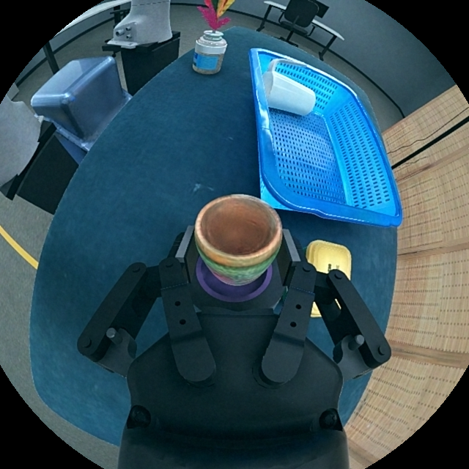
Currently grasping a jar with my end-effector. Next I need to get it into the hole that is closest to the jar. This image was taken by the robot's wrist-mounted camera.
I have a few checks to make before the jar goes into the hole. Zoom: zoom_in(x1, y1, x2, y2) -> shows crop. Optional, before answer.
zoom_in(190, 150, 350, 310)
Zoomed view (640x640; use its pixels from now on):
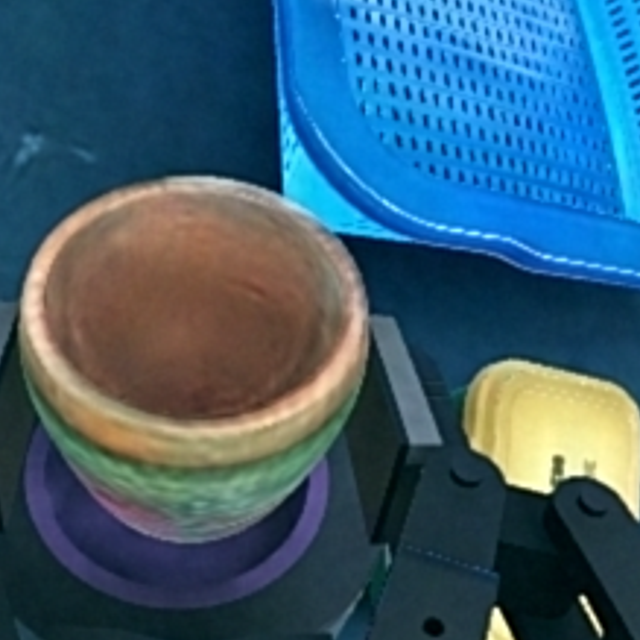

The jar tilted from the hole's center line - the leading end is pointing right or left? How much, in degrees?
0.7° right

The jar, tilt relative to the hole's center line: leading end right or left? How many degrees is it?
0.7° right
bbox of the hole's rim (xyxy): [44, 364, 308, 588]
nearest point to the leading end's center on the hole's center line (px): [177, 448]

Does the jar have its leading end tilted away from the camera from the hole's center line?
yes

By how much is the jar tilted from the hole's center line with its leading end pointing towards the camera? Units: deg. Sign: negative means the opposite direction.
-4.5
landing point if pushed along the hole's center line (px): [187, 467]
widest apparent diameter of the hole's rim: 265 px
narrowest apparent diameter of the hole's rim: 222 px
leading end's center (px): [189, 449]
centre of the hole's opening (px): [177, 466]
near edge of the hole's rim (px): [170, 588]

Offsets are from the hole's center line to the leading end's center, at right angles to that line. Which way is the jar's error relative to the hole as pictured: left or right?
Right

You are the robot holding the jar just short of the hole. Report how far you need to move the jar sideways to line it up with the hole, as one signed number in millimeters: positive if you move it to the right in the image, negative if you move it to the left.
-2 mm
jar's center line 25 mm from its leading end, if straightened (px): [193, 375]
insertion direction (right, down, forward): [-0.02, 0.68, 0.73]

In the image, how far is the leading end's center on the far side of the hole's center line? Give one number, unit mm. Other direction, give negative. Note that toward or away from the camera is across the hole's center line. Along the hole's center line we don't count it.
0
